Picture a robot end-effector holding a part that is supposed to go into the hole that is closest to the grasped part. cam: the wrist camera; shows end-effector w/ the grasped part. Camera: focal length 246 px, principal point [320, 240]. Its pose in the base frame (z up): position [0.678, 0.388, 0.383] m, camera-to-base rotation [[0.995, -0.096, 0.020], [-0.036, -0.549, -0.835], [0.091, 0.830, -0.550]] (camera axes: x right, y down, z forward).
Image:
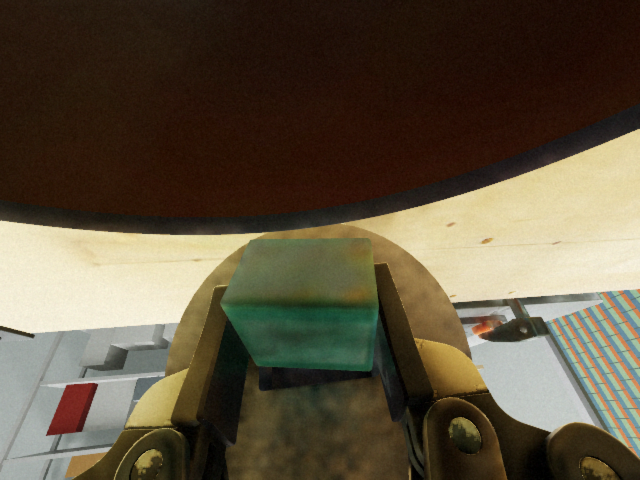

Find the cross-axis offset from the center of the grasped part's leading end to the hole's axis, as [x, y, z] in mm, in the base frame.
[-0.4, 0.0, 0.9]

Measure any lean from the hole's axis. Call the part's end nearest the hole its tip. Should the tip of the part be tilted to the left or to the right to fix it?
The tip should be tilted to the left.

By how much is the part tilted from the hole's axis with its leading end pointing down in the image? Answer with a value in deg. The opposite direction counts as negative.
+17

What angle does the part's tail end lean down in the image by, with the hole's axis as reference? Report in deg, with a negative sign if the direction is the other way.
-17

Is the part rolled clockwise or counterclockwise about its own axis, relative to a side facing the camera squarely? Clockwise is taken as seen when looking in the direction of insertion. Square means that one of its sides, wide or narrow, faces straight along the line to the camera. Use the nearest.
Clockwise

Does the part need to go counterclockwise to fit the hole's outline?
Yes

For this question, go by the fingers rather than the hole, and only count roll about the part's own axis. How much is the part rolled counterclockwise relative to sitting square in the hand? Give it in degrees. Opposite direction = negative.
-9

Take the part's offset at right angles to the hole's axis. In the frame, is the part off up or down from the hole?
up

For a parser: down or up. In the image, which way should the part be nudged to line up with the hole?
down

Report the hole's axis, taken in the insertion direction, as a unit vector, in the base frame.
[0.01, -1.00, 0.00]
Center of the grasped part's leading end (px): [315, 334]
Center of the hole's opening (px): [315, 339]
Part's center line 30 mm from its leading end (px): [306, 282]
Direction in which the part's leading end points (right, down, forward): [0.08, 0.76, 0.64]

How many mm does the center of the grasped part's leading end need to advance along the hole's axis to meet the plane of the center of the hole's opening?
Hard to tell from nearly end-on: roughly 2 to 14 mm. A look from the side would settle it.
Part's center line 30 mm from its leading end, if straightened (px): [308, 309]
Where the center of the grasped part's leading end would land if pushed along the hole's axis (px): [316, 337]
